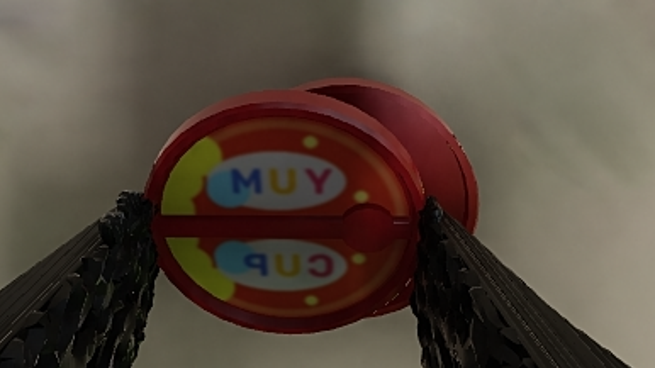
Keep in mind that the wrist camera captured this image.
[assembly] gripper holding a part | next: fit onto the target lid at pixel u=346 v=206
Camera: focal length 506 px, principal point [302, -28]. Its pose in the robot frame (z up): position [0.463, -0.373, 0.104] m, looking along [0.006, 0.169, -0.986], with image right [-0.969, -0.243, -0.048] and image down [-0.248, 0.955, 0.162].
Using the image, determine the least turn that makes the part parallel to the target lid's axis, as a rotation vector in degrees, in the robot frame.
[8, 2, 0]
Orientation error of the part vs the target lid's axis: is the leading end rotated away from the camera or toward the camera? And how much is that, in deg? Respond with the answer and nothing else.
toward, 8°
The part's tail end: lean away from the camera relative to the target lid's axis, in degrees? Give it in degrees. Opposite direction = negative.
8
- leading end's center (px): [285, 211]
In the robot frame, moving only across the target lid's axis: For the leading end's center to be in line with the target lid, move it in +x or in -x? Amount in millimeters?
-x, 11.8 mm
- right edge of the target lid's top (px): [477, 213]
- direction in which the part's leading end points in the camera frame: [0.05, -0.30, 0.95]
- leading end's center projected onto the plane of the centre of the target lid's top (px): [288, 189]
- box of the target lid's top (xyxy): [218, 84, 476, 319]
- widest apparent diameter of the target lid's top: 259 px
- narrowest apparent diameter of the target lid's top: 232 px
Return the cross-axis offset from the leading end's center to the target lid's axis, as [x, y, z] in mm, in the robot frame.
[-11.8, 0.5, 0.0]
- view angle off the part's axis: 43°
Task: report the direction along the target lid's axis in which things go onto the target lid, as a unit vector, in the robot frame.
[0.00, 0.00, -1.00]
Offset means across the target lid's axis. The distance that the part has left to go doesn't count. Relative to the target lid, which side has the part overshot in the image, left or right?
Left
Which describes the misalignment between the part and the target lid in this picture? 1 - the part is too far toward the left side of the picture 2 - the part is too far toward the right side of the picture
1
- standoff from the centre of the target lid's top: 6.9 mm
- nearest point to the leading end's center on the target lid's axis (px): [347, 230]
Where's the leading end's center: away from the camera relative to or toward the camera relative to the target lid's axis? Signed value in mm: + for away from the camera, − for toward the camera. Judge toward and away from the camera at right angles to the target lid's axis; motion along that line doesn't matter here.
-3.1
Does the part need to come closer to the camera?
No.
